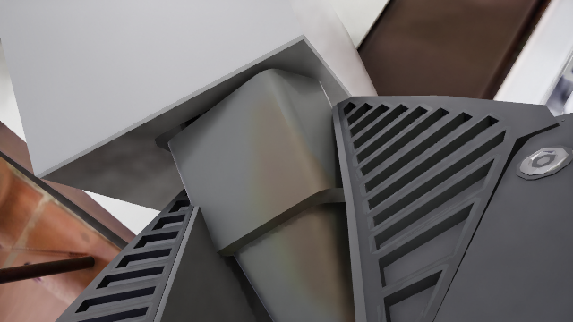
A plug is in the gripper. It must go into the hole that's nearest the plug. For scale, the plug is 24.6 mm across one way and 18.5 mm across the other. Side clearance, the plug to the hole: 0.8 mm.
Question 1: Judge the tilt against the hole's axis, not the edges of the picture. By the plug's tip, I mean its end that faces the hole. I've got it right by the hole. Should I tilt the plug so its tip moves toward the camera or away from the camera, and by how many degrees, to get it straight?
Tip away from the camera, 2°
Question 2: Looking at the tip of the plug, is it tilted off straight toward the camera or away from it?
Toward
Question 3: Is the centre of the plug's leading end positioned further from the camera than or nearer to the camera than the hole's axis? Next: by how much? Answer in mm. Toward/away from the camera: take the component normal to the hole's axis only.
4.7 mm nearer
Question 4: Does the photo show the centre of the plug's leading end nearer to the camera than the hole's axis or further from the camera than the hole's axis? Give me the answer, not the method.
nearer
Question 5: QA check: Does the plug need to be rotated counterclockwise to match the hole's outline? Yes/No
No
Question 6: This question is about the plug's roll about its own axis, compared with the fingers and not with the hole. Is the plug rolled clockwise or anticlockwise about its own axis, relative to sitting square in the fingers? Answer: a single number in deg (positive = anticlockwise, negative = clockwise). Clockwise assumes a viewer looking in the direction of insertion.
15
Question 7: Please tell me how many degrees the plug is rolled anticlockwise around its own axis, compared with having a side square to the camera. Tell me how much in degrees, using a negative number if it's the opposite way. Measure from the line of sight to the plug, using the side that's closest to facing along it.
30
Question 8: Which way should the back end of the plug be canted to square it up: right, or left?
It should be canted left.
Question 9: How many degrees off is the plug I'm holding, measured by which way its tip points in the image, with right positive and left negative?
-3°
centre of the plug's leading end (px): (245, 113)
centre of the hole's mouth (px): (237, 123)
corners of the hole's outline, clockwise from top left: (147, 141), (282, 71), (318, 107), (200, 165)
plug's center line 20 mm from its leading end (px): (291, 217)
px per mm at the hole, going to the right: 5.6
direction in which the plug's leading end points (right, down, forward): [-0.40, -0.87, 0.28]
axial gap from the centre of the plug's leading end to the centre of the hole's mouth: 0.8 mm
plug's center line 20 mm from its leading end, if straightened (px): (285, 218)
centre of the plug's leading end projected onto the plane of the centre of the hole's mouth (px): (243, 109)
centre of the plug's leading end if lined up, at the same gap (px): (238, 127)
